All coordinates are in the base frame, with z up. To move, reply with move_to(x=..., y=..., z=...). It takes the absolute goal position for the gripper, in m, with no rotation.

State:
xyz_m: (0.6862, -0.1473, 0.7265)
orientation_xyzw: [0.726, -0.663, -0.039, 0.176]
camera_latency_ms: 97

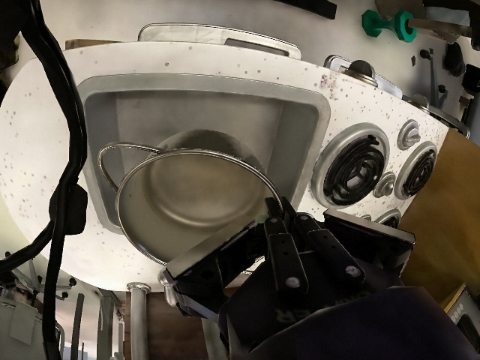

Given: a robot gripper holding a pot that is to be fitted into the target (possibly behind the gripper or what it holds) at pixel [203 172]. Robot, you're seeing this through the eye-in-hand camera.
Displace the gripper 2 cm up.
move_to(x=0.6862, y=-0.1473, z=0.7465)
